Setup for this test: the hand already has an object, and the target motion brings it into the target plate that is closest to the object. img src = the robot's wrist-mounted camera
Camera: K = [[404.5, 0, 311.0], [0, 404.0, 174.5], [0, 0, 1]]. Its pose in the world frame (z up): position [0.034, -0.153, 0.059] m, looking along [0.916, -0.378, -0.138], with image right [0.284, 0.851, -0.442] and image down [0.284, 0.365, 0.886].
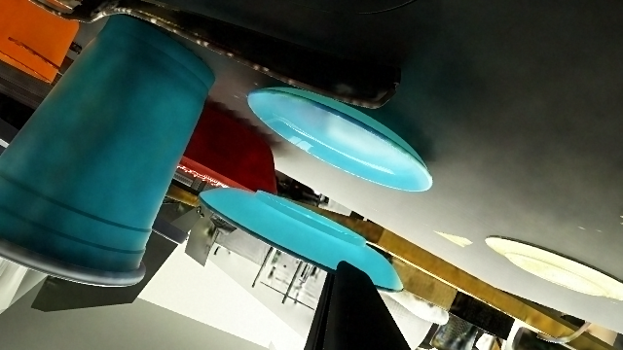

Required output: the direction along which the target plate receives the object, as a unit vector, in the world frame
[0.00, 0.00, -1.00]
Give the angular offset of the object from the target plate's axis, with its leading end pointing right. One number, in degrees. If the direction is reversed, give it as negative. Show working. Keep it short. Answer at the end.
Leading end at [312, 214]
10 mm back along its center line: [303, 234]
If it were straight, that would be at [302, 234]
The difference has a component of 0.6 px right
At about 2.22 px/mm, that's 0.6 / 2.22 = 0.3 mm
Its rear end leans asin(0.3 / 10) = 2° that way, so its leading end points left
Final answer: -2
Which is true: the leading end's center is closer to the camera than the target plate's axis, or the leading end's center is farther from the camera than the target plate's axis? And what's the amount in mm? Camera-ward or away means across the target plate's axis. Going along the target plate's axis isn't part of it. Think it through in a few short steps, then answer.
Leading end at [312, 214], target plate at [336, 146]
Gap along the axis ≈ 36.1 mm
Pushed straight in, it lands at [346, 145]
Its miss has a component of 5.8 px closer to the camera
Scale that way ≈ 0.49 px/mm
Offset = 5.8 / 0.49 = 11.8 mm
Final answer: 11.8 mm closer
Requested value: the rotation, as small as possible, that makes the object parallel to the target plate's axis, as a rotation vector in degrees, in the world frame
[-1, -6, 0]
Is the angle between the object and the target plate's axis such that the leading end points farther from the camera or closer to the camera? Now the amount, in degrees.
6° closer
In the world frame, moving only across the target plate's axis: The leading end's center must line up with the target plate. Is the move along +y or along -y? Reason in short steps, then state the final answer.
Move right ≈ -4.2 mm, along [0.35, 0.94, 0.00]
Move farther from the camera ≈ 11.9 mm, along [0.94, -0.35, 0.00]
y: -4.2 × 0.94 + 11.9 × -0.35 = -8.1 mm
Final answer: -y
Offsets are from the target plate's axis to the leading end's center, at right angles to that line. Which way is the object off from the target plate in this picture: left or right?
right
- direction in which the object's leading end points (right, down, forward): [0.42, -0.91, 0.03]
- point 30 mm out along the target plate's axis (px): [309, 200]
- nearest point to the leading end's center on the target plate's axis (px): [303, 211]
